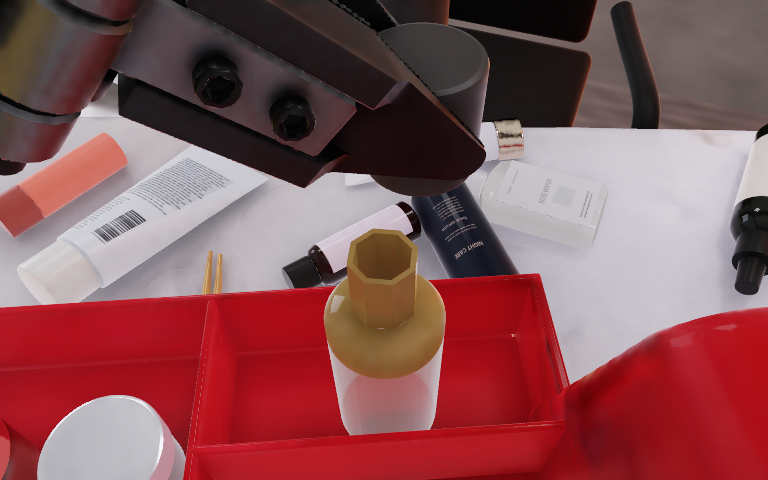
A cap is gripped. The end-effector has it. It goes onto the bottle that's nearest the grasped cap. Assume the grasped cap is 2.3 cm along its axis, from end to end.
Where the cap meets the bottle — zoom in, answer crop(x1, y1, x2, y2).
crop(170, 0, 570, 400)
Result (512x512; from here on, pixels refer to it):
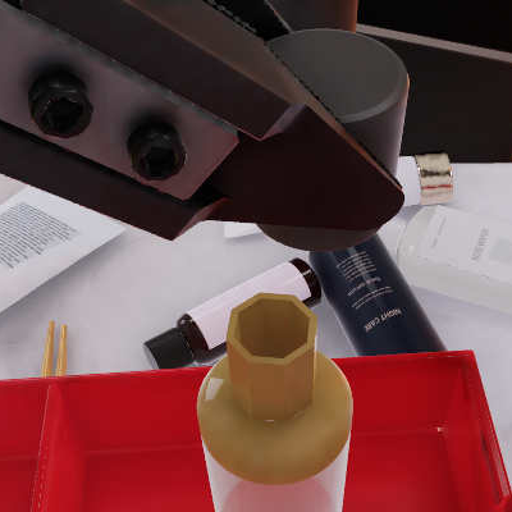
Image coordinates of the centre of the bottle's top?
(271, 327)
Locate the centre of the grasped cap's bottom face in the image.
(318, 202)
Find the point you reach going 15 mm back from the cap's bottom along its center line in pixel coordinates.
(322, 121)
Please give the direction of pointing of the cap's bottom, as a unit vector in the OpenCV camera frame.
[0.01, 0.64, 0.77]
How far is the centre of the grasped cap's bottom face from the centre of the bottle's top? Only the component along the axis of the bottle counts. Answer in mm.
33 mm
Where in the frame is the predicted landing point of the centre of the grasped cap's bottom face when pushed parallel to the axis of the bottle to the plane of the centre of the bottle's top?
(314, 332)
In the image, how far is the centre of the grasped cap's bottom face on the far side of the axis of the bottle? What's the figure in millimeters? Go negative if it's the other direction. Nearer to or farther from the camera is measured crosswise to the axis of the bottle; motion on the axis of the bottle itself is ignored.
-1
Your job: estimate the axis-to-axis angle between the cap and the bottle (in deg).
1
